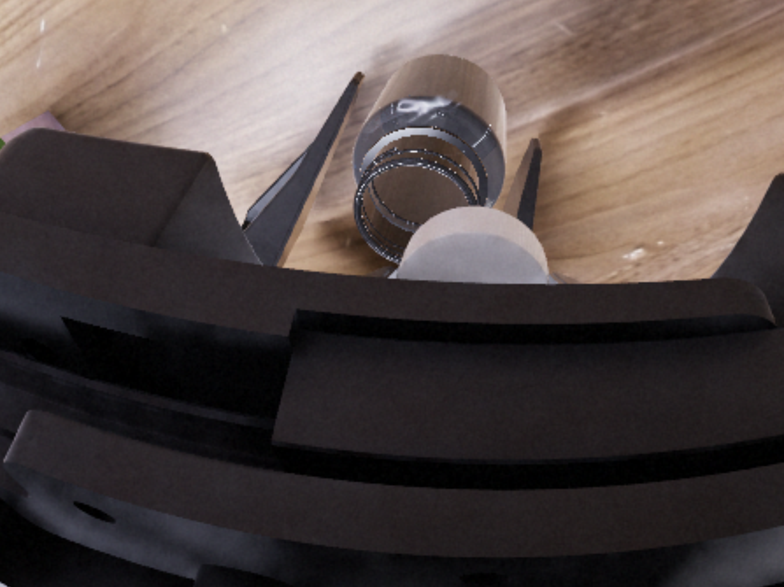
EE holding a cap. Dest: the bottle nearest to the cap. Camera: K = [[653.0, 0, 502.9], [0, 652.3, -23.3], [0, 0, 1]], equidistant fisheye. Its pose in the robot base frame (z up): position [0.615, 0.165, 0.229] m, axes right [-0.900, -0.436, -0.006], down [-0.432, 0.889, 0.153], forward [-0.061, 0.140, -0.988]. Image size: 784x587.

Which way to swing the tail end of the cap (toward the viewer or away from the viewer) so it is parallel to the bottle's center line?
Away
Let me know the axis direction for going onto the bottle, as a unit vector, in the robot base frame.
[0.00, 0.00, -1.00]
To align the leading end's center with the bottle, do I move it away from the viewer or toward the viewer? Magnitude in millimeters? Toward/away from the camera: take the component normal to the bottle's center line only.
10.0 mm toward
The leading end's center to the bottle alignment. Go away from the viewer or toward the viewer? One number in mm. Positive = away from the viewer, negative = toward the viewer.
-10.0
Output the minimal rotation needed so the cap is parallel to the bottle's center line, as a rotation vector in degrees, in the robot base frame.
[-10, -4, 0]
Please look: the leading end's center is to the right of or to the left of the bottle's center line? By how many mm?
17.5 mm right
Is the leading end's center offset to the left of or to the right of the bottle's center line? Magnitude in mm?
17.5 mm right
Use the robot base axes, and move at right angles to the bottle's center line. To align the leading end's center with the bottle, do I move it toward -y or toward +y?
-y
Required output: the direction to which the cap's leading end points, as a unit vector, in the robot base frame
[-0.08, 0.17, -0.98]
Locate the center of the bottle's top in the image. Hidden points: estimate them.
(414, 216)
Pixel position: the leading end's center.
(474, 273)
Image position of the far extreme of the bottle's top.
(407, 267)
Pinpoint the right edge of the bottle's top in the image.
(478, 227)
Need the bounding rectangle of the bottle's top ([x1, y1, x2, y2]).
[352, 160, 478, 268]
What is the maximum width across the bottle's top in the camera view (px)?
127
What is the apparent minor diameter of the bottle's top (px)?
106
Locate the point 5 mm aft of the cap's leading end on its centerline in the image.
(473, 280)
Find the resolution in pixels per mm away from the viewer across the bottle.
3.2
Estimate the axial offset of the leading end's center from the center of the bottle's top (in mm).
6.8
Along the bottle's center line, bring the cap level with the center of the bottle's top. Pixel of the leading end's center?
(475, 258)
